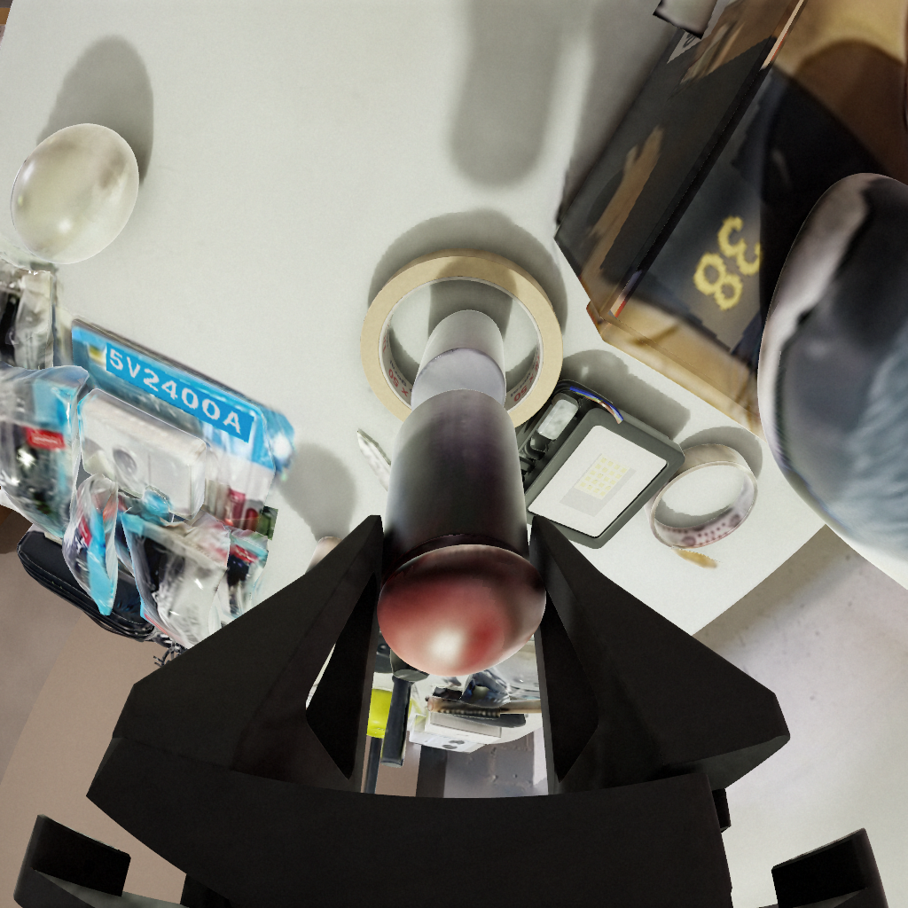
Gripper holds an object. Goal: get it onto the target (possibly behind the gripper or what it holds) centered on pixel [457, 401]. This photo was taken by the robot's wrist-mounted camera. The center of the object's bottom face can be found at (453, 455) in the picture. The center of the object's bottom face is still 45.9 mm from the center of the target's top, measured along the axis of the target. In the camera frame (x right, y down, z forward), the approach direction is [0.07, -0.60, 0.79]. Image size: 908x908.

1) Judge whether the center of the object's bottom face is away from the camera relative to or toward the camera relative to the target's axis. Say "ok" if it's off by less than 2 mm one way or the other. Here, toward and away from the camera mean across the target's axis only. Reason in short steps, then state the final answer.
Leading end at (453, 455), target at (457, 401)
Gap along the axis ≈ 45.9 mm
Pushed straight on, it lands at (461, 387)
Its miss has a component of 13.7 px toward the camera
Scale that way ≈ 2.08 px/mm
Offset = 13.7 / 2.08 = 6.6 mm
Final answer: toward
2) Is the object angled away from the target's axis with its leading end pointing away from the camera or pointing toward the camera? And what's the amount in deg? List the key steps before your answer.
Leading end at (453, 455)
50 mm back along its center line: (453, 569)
If it were straight, that would be at (439, 577)
The difference has a component of 8.0 px toward the camera
At about 2.45 px/mm, that's 8.0 / 2.45 = 3.3 mm
Its tail end leans asin(3.3 / 50) = 4° that way, so its leading end points away from the camera
Final answer: 4° away
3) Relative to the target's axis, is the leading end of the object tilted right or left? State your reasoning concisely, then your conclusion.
Leading end at (453, 455)
50 mm back along its center line: (453, 569)
If it were straight, that would be at (439, 577)
The difference has a component of 13.6 px right
At about 4.05 px/mm, that's 13.6 / 4.05 = 3.4 mm
Its tail end leans asin(3.4 / 50) = 4° that way, so its leading end points left
Final answer: left
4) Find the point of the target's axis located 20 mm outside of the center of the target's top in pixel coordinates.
(454, 427)
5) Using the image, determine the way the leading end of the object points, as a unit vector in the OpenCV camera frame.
[0.00, -0.56, 0.83]
